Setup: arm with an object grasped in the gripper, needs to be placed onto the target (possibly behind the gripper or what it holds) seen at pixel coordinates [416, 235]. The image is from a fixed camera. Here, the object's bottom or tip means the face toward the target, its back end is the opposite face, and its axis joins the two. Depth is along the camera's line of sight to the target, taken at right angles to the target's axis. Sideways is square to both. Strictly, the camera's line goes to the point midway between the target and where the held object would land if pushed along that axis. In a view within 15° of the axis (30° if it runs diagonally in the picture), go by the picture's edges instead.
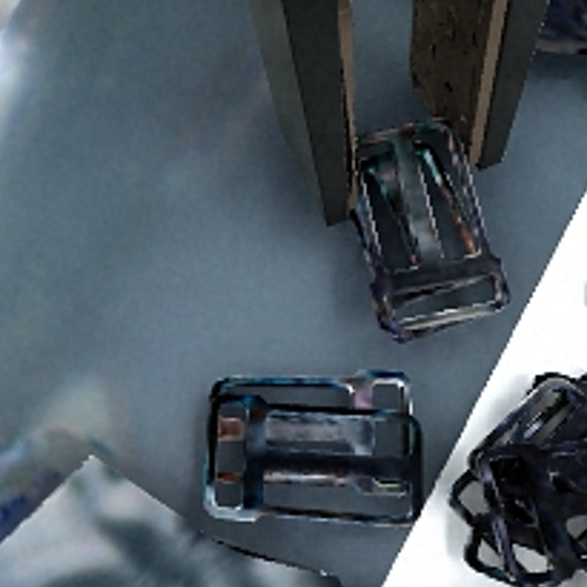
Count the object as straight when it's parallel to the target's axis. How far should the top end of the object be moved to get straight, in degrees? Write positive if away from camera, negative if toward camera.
+4.2°
